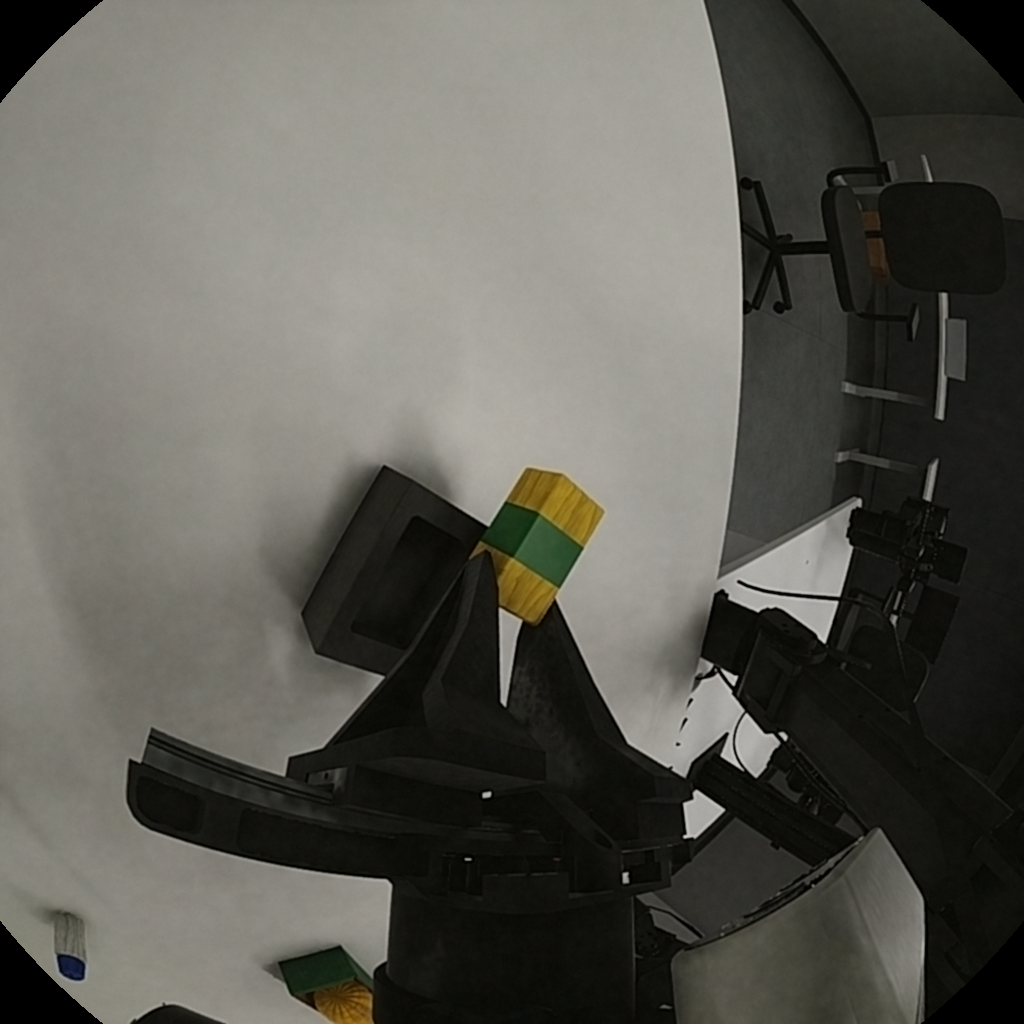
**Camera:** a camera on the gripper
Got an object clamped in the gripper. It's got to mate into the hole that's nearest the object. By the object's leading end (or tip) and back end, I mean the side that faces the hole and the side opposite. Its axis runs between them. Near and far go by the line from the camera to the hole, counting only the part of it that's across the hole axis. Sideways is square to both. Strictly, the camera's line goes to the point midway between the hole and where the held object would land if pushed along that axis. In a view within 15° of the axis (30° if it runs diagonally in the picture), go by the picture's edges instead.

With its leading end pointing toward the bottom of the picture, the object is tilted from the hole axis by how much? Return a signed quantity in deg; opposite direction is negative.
1.1

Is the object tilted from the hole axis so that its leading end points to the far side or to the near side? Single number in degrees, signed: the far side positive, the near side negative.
5.6

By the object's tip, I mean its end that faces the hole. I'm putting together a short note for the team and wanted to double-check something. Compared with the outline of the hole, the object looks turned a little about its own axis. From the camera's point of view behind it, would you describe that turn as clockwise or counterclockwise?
Clockwise

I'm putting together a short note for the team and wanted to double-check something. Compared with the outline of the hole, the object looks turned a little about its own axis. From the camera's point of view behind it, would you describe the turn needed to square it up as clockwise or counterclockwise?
Counterclockwise

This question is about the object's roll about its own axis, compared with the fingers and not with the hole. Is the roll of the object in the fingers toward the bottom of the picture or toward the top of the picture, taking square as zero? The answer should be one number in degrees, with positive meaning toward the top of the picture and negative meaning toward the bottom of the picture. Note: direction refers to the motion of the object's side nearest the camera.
0.3

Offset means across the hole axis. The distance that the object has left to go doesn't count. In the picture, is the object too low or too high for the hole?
It's too high in the picture.

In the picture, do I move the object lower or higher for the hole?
Move it lower in the picture.

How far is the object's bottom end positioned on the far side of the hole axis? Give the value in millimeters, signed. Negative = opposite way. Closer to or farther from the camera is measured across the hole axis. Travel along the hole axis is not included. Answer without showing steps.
16

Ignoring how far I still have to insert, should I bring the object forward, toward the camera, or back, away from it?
I should bring it forward.

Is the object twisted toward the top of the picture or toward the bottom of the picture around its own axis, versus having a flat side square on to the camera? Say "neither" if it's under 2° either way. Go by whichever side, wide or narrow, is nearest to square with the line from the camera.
up

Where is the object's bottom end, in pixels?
(515, 537)

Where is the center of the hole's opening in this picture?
(409, 587)

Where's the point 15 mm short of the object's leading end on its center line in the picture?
(538, 547)

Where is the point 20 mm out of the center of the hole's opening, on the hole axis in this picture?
(432, 611)

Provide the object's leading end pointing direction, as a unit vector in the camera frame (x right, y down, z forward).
[-0.50, -0.18, 0.85]

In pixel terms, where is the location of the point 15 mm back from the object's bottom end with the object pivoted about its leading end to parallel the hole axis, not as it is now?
(540, 550)

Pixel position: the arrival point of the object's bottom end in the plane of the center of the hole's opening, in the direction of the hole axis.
(498, 528)

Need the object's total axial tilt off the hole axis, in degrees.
5.7
